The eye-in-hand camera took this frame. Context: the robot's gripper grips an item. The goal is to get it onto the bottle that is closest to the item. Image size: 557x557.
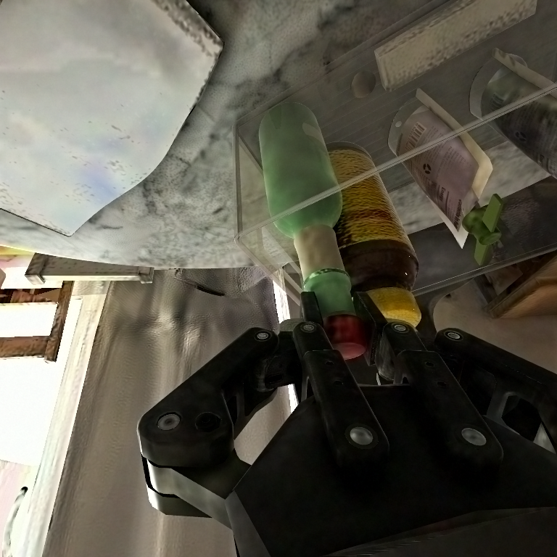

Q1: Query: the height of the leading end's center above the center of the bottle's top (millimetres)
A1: 6
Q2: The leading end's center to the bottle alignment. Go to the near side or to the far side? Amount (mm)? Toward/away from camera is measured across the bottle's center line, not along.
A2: 7 mm to the far side
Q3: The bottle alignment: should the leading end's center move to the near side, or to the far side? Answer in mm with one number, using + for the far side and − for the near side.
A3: 7
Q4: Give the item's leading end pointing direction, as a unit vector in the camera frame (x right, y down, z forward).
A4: [-0.03, -0.82, 0.58]
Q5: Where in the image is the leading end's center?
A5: (338, 325)
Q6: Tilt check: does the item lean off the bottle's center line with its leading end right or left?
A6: Right
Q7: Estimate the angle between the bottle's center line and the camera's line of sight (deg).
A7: 64
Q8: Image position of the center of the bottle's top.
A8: (335, 321)
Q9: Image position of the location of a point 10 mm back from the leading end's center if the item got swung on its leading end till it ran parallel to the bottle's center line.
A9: (342, 344)
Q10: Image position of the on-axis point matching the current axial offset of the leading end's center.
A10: (338, 331)
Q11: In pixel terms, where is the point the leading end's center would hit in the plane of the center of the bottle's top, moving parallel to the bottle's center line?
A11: (335, 315)
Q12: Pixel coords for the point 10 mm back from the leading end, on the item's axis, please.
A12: (340, 345)
